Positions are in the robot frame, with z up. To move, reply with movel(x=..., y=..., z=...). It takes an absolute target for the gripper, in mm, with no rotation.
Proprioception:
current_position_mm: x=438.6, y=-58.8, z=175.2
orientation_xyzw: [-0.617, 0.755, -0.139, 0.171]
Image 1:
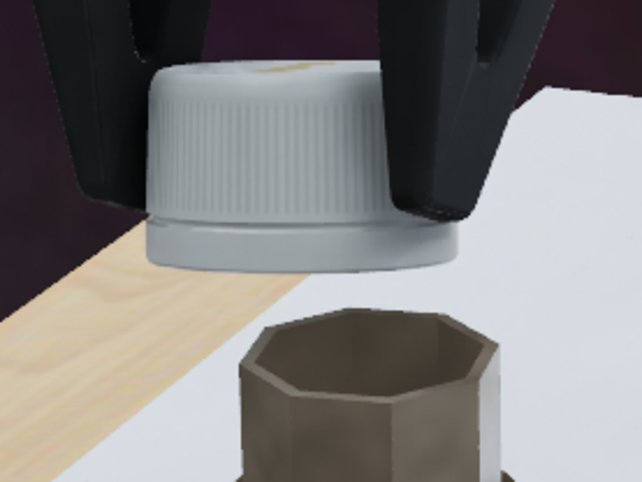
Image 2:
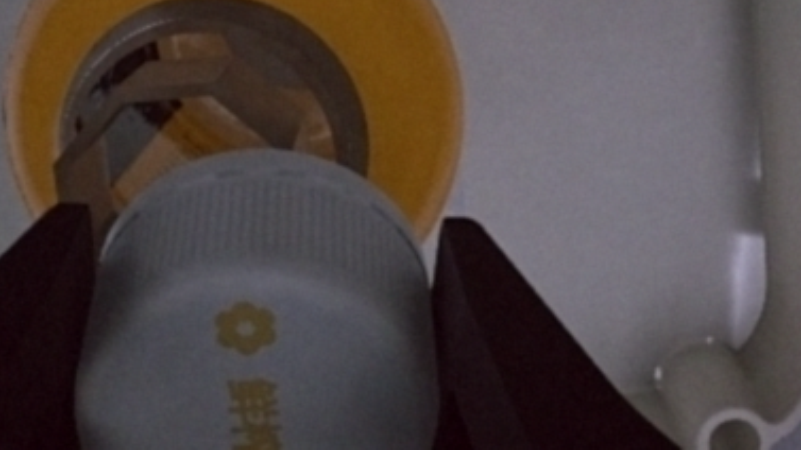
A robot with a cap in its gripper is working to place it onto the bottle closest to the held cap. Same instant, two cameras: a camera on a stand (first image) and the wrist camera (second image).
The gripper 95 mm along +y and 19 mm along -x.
movel(x=419.6, y=36.2, z=175.2)
